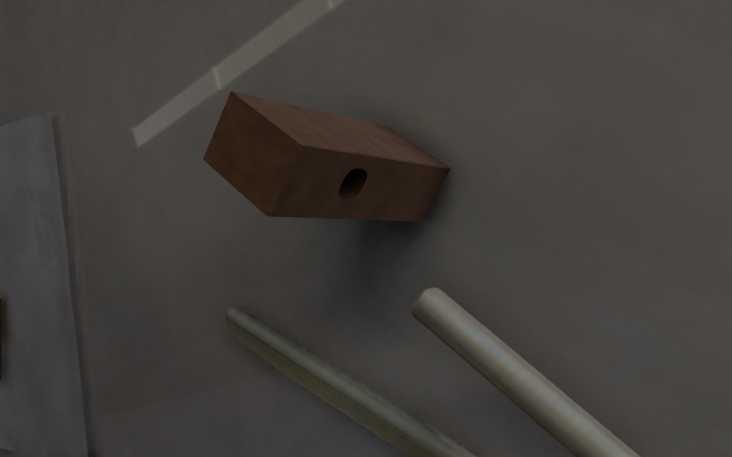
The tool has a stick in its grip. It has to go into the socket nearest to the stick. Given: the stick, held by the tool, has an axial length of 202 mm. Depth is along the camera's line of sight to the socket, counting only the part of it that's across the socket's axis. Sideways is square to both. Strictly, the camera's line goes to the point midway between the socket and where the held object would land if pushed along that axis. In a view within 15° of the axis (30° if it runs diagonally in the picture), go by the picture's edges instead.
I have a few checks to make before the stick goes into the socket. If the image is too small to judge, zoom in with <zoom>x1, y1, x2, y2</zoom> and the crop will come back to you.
<zoom>240, 40, 570, 370</zoom>
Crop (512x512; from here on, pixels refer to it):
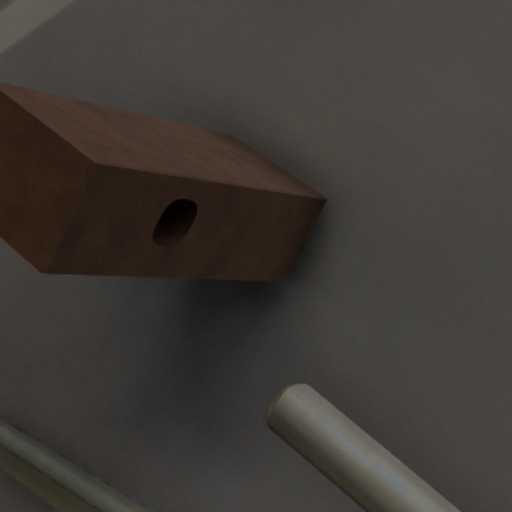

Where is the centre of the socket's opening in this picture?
[175, 223]

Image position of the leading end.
[283, 402]

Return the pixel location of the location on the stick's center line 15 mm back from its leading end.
[377, 479]

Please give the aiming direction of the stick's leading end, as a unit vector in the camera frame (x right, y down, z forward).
[-0.66, -0.53, 0.53]

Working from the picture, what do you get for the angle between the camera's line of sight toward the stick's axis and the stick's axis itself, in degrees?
65.7°

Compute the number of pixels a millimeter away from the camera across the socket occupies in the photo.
4.2

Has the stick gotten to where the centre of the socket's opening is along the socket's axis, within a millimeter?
No

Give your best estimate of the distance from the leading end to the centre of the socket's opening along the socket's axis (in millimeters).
29 mm

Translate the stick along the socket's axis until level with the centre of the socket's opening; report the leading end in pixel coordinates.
[131, 275]

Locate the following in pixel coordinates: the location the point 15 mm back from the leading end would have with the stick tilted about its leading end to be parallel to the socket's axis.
[377, 480]

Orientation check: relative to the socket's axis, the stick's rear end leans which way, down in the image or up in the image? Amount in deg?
Up, 0.1°

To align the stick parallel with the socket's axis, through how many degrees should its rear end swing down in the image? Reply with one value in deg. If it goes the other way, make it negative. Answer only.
0.1

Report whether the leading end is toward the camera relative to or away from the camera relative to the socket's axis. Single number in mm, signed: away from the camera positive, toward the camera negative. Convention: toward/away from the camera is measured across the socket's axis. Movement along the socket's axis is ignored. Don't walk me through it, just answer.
0
